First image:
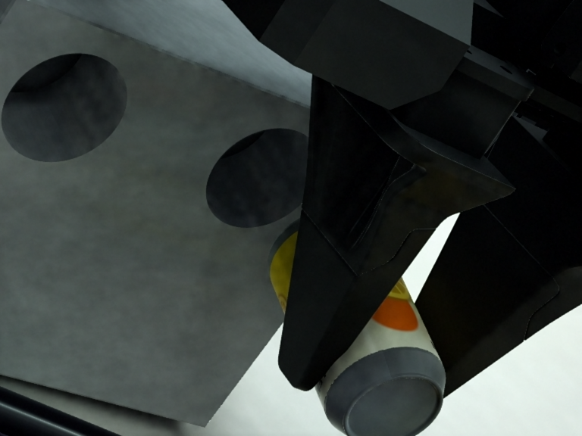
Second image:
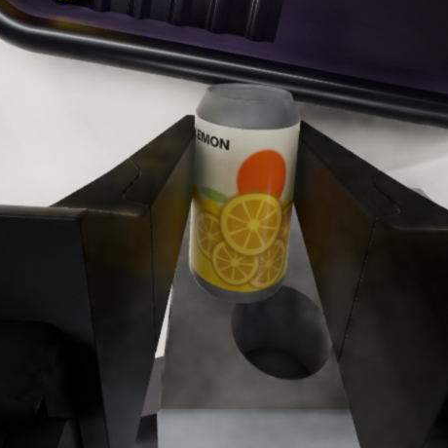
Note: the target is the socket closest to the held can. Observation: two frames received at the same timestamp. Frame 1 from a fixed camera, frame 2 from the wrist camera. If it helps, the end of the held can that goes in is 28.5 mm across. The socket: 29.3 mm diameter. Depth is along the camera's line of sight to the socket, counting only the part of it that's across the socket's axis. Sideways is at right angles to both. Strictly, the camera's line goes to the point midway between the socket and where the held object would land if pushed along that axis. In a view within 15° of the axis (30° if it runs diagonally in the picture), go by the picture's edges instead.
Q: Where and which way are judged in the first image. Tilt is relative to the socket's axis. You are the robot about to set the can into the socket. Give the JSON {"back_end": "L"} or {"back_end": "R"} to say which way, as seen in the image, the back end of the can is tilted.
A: {"back_end": "L"}
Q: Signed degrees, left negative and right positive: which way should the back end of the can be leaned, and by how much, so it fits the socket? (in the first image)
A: +6°
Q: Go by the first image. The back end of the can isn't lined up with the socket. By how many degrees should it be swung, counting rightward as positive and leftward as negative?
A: +6°
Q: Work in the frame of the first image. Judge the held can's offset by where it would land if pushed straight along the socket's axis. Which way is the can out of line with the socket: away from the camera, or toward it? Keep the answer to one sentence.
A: It is out of line away from the camera.
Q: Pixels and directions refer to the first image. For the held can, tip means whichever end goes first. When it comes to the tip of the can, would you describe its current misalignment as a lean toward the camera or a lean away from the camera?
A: Toward
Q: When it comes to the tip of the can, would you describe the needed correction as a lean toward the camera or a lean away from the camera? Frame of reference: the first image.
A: Away
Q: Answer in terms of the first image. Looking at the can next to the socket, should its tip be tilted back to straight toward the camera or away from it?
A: Its tip should be tilted back away from the camera.
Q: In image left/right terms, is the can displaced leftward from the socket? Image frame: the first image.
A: No
